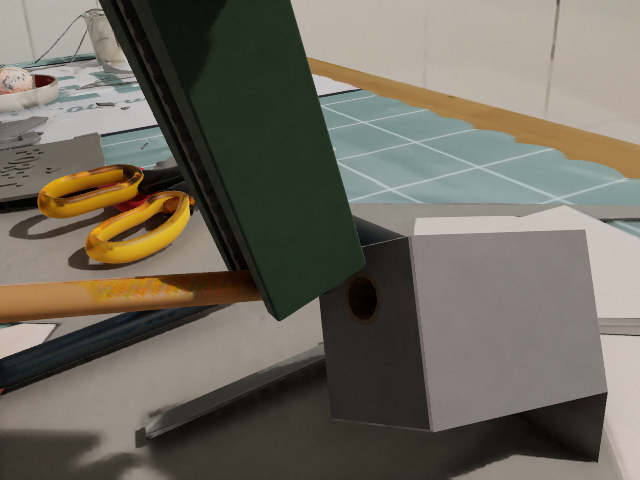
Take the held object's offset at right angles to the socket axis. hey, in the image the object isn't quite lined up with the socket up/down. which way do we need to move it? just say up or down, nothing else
down

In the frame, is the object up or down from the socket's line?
It's up from the line in the frame.
